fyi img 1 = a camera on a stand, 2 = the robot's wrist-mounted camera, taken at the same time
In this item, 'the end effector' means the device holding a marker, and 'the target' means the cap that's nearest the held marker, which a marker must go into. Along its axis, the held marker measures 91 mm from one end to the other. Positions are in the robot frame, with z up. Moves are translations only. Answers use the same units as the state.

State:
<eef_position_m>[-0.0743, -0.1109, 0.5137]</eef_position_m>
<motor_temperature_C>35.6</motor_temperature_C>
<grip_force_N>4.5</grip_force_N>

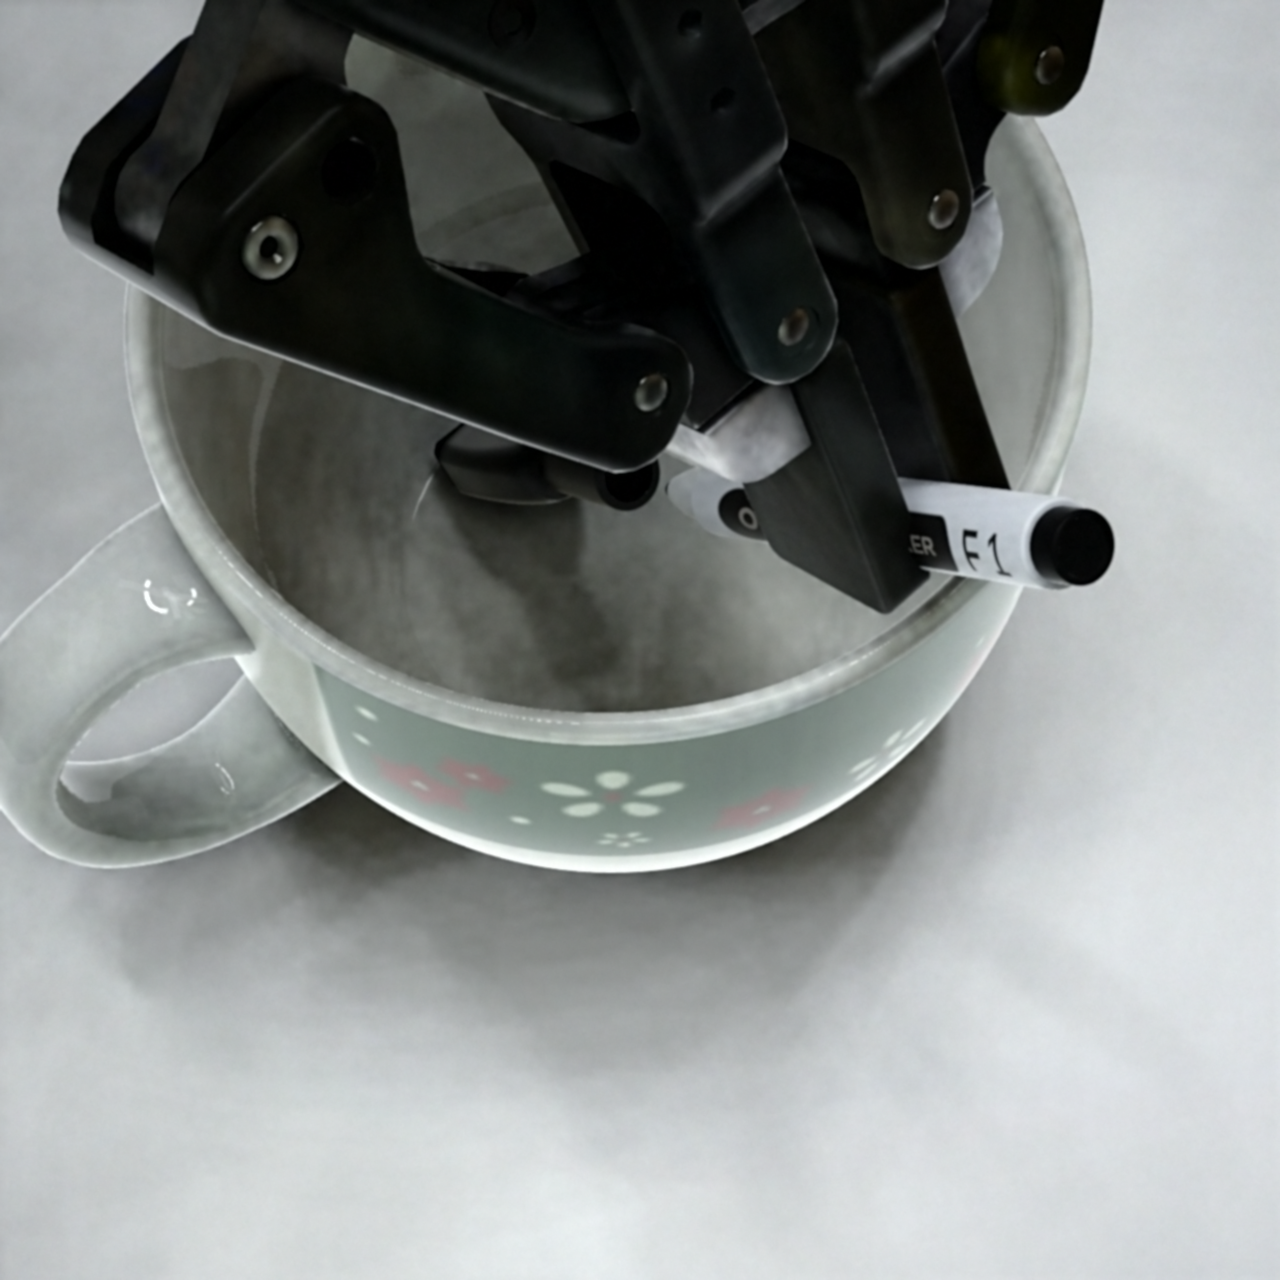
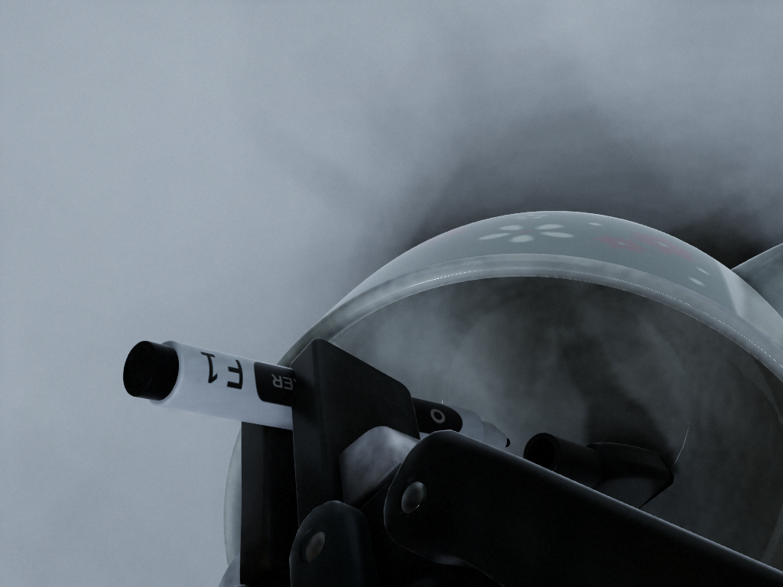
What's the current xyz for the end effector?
[-0.0743, -0.1109, 0.5137]
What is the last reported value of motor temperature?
35.6 C
